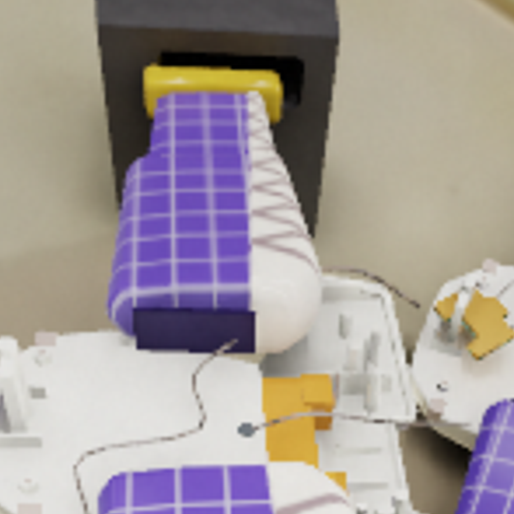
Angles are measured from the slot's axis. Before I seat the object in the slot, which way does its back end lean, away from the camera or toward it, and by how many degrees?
Toward the camera, by 13 degrees.
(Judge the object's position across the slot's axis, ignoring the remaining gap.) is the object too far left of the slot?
yes
